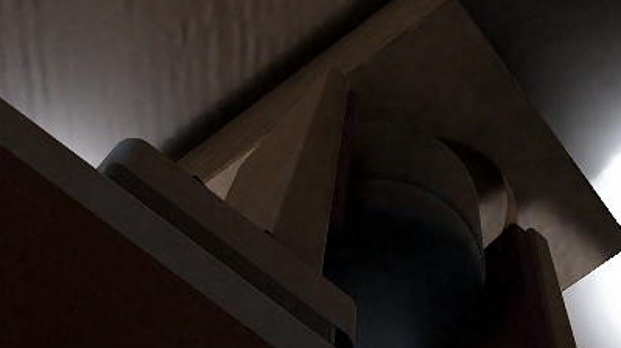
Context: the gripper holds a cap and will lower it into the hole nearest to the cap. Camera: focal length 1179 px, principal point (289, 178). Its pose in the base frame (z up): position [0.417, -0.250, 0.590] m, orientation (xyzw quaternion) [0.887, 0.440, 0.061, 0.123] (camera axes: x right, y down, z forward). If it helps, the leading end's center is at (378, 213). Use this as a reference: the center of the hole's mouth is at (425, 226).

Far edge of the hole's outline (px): (449, 308)
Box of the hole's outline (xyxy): [332, 136, 517, 312]
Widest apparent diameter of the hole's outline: 186 px
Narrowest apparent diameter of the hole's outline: 174 px
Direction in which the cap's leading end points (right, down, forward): [0.09, -0.42, 0.90]
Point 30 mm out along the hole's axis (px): (447, 288)
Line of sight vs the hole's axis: 19°
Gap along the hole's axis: 19.3 mm
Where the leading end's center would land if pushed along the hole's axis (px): (369, 180)
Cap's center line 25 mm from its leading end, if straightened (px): (391, 268)
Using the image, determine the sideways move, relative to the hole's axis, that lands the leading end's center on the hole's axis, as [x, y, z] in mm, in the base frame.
[12.5, 2.7, 0.0]
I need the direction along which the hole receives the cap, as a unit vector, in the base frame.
[0.00, 0.00, -1.00]
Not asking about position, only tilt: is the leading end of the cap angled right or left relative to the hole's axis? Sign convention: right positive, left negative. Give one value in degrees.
+8
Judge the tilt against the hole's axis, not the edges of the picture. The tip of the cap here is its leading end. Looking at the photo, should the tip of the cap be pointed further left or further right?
It should be pointed further left.
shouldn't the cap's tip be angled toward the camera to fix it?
no
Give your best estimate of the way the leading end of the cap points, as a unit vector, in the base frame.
[-0.07, 0.17, -0.98]
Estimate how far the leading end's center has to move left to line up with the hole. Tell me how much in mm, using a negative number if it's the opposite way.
-6.8
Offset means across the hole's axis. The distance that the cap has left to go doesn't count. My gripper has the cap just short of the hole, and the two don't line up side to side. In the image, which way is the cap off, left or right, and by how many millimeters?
Left, 6.8 mm
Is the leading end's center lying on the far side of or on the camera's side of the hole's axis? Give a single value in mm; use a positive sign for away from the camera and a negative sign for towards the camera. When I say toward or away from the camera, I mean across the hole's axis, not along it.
-10.9
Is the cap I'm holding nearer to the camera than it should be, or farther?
It's nearer than it should be.
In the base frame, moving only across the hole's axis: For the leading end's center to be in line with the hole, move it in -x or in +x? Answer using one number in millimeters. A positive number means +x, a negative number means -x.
+12.5
